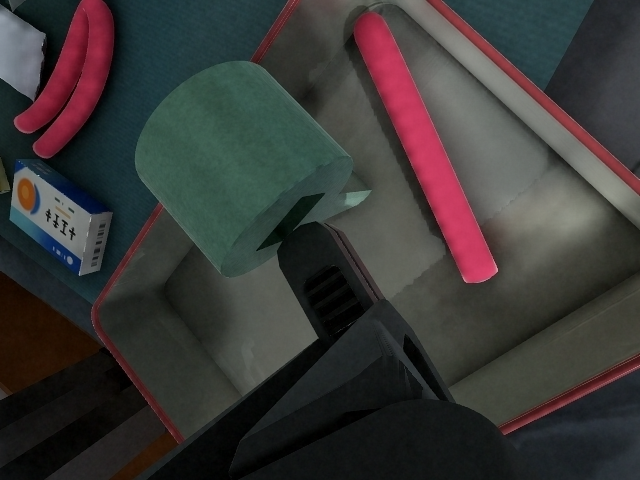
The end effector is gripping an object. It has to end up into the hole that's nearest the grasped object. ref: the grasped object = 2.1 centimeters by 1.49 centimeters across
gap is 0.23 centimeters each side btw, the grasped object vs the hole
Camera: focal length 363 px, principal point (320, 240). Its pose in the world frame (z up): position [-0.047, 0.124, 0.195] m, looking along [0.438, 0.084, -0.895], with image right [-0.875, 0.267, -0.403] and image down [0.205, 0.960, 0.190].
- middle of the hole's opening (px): (291, 221)
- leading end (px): (302, 232)
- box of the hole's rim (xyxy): [254, 192, 326, 251]
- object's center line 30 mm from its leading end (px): (348, 310)
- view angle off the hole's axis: 76 degrees
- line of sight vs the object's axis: 72 degrees
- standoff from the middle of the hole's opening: 5.2 mm

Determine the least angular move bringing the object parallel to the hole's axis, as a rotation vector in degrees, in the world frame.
[-10, -6, 7]

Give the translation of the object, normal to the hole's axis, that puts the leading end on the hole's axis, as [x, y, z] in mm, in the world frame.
[0.0, 0.0, 0.3]

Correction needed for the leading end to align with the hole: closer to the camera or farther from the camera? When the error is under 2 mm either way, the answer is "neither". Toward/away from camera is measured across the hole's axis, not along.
neither

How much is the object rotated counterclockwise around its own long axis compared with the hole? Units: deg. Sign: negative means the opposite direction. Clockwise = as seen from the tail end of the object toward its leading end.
-8

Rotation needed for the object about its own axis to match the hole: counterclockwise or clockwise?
counterclockwise

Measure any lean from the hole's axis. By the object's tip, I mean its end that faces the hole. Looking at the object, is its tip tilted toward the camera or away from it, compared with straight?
away

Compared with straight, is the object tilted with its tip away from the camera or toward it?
It's tilted with its tip away from the camera.

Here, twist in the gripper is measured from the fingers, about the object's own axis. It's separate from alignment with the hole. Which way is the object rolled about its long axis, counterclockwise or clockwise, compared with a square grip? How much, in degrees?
clockwise, 1 degree

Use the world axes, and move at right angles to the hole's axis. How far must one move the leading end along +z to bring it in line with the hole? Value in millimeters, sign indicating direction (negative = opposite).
0.3

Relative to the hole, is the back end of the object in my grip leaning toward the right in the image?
No

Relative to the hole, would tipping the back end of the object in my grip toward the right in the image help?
Yes
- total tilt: 13 degrees
